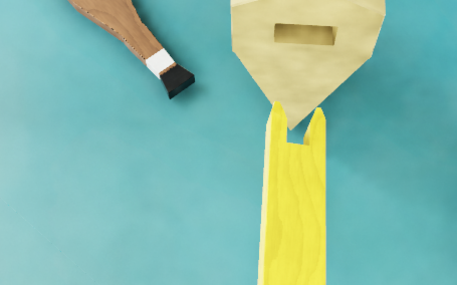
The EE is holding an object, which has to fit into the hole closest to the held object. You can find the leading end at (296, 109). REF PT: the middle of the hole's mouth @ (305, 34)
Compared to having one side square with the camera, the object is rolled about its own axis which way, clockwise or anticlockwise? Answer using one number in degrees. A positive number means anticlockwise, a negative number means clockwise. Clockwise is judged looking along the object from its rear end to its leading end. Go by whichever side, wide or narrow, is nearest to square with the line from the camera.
-12
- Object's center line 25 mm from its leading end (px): (294, 174)
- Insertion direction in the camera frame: [0.00, -0.92, 0.38]
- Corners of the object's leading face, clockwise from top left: (274, 99), (322, 107), (317, 119), (269, 112)
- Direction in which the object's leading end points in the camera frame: [0.00, -0.84, 0.55]
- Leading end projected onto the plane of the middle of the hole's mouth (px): (297, 31)
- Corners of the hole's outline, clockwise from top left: (274, 23), (338, 26), (333, 45), (273, 42)
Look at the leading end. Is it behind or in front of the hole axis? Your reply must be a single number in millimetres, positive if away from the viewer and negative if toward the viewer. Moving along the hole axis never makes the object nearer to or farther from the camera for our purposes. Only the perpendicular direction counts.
-2
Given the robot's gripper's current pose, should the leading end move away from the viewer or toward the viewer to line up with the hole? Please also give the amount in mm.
Away, 2 mm
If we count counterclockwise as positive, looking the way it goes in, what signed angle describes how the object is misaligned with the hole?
-8°
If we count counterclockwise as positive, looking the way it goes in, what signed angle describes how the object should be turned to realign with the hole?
8°
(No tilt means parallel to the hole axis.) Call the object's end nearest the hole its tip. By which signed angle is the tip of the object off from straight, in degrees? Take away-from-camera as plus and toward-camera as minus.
+11°
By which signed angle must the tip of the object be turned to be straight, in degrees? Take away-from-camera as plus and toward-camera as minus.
-11°
